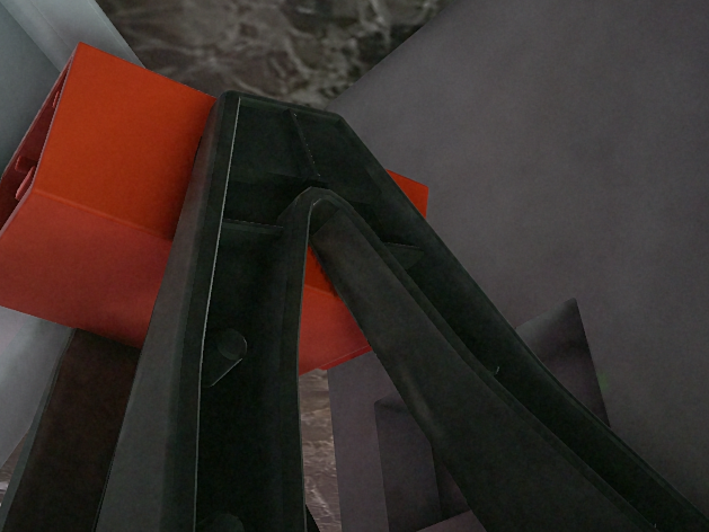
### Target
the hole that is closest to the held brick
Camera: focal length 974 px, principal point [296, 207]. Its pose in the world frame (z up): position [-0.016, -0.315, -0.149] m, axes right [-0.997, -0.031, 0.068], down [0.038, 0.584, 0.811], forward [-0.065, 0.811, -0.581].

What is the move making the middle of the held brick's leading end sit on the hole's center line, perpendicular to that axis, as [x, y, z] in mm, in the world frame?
[3.3, 4.2, 7.4]
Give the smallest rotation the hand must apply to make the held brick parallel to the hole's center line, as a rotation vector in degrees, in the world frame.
[-5, -6, -11]
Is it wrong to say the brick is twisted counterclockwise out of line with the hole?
Yes
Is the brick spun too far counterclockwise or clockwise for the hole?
Clockwise
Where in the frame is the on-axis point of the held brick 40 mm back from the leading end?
[44, 189]
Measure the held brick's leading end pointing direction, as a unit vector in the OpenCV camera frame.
[0.87, 0.34, 0.35]
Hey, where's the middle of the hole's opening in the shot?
[479, 424]
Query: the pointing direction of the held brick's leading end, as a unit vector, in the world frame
[-0.88, 0.46, 0.13]
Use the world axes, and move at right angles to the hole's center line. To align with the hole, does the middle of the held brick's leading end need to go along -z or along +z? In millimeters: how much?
+z, 7.4 mm
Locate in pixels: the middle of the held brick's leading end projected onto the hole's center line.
[353, 384]
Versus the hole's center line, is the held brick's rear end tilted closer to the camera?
No
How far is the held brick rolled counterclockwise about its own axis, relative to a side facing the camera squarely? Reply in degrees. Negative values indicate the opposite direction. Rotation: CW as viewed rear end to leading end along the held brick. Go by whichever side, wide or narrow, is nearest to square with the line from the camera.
25
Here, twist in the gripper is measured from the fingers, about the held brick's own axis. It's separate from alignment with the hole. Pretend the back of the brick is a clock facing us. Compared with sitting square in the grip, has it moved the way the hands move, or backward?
It has moved the way the hands move, 14°.
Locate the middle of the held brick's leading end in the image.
[378, 308]
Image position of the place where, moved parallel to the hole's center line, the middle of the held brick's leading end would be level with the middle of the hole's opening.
[500, 354]
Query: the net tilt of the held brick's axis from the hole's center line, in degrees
13°
